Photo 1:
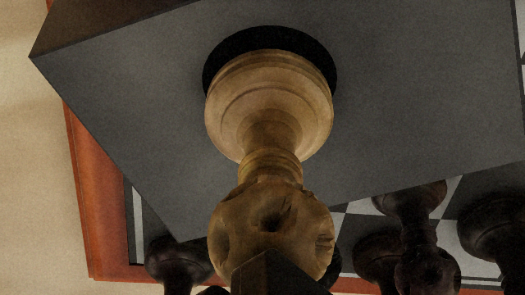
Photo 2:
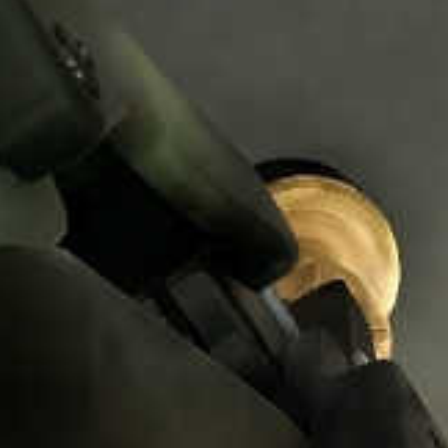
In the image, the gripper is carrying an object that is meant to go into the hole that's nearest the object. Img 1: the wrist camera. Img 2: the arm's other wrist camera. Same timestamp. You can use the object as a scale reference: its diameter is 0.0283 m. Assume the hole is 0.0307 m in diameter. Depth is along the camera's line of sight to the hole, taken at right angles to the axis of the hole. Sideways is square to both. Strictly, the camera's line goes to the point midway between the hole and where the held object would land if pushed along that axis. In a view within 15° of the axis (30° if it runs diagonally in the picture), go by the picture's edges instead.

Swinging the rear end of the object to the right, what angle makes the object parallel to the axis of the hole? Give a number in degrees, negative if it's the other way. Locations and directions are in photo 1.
-0.8
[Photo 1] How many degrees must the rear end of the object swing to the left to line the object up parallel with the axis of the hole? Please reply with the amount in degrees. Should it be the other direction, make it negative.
0.8
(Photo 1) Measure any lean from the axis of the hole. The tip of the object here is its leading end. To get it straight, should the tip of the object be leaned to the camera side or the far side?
Lean it 8.4° to the camera side.
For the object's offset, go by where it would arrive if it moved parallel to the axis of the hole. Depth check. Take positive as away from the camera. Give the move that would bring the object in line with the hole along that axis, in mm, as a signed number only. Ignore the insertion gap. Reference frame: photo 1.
-2.7
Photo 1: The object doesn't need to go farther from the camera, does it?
No, it doesn't.
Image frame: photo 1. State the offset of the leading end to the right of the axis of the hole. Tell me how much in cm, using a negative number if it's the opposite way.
-0.02
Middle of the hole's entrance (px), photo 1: (269, 82)
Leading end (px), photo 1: (268, 102)
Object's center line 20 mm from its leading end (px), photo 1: (270, 156)
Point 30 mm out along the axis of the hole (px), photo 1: (271, 180)
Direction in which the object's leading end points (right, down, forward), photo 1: [-0.01, -0.59, 0.80]
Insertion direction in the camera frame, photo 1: [0.00, -0.70, 0.71]
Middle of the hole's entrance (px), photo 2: (286, 253)
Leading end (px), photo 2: (306, 263)
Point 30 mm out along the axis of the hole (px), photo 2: (314, 308)
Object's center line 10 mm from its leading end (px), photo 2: (306, 278)
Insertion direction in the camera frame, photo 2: [-0.19, -0.09, 0.98]
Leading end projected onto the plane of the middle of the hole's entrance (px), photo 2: (303, 257)
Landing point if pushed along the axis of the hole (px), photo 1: (268, 91)
